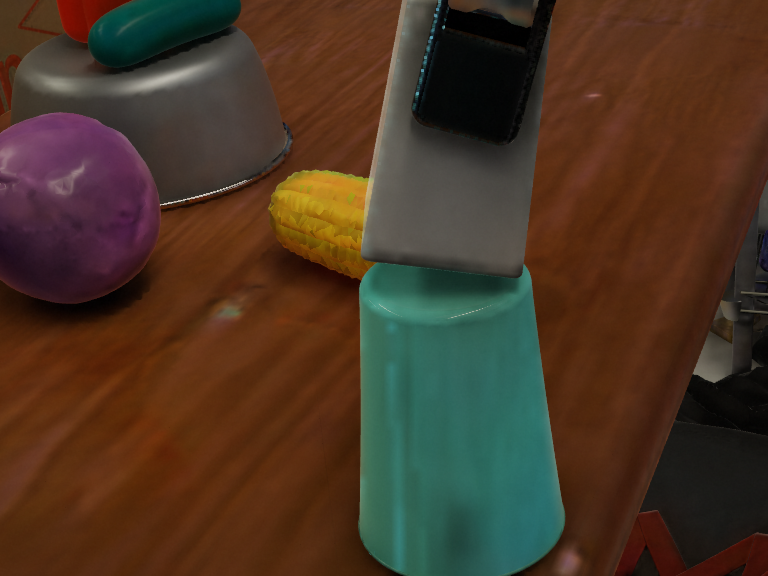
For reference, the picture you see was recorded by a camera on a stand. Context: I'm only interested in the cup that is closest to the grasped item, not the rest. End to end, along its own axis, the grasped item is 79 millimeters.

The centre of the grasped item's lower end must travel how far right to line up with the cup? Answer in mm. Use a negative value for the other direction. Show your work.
Leading end at (439, 238), cup at (444, 275)
Gap along the axis ≈ 6.5 mm
Pushed straight on, it lands at (441, 264)
Its miss has a component of 1.9 px left
Scale that way ≈ 4.47 px/mm
Offset = 1.9 / 4.47 = 0.4 mm
Answer: 0.4
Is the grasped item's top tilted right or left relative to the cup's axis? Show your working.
Leading end at (439, 238)
20 mm back along its center line: (452, 155)
If it were straight, that would be at (433, 155)
The difference has a component of 18.6 px right
At about 4.61 px/mm, that's 18.6 / 4.61 = 4.0 mm
Its top leans asin(4.0 / 20) = 12° that way, so its leading end points left
Answer: Right
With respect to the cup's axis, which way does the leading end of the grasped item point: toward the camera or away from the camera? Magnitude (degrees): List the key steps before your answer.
Leading end at (439, 238)
20 mm back along its center line: (452, 155)
If it were straight, that would be at (433, 155)
The difference has a component of 0.4 px away from the camera
At about 1.69 px/mm, that's 0.4 / 1.69 = 0.2 mm
Its top leans asin(0.2 / 20) = 1° that way, so its leading end points toward the camera
Answer: Toward, 1°
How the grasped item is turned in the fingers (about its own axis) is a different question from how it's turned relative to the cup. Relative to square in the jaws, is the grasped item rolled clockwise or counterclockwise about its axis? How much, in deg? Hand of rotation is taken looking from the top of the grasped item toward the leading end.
Counterclockwise, 8°
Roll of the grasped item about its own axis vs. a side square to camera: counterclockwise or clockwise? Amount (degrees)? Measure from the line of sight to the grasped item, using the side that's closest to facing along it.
Counterclockwise, 4°
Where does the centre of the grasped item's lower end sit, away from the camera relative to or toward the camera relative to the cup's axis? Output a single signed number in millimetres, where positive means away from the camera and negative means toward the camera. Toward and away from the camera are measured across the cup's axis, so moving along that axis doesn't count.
5.6
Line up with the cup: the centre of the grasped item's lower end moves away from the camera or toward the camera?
Toward
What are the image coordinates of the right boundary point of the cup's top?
(529, 269)
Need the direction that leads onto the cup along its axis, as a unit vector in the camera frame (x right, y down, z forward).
[0.08, 0.89, 0.45]
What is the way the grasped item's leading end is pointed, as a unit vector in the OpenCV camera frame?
[-0.12, 0.89, 0.44]
